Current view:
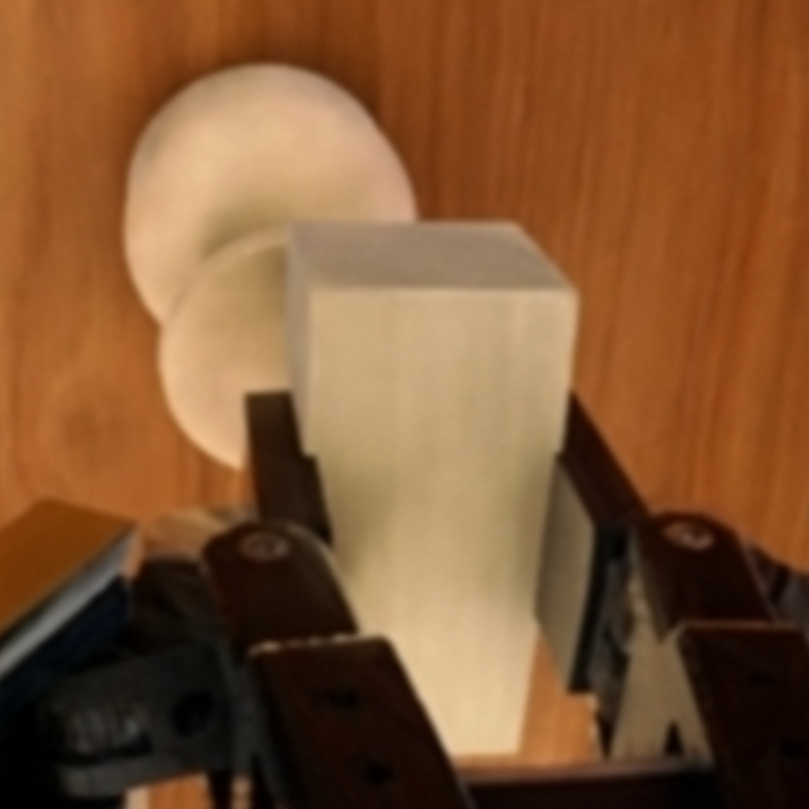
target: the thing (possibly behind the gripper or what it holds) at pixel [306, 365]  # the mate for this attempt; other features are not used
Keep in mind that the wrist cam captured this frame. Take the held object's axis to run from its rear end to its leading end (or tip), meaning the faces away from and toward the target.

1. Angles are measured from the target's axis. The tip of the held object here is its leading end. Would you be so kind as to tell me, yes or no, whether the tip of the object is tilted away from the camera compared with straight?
Yes
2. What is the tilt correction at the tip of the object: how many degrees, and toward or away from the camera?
13° toward the camera
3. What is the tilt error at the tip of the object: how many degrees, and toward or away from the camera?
13° away from the camera
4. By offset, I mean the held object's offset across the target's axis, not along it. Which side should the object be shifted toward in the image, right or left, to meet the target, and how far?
Left, 8 mm
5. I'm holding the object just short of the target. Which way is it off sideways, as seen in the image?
Right.
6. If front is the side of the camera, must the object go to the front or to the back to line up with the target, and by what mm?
To the front, 5 mm.
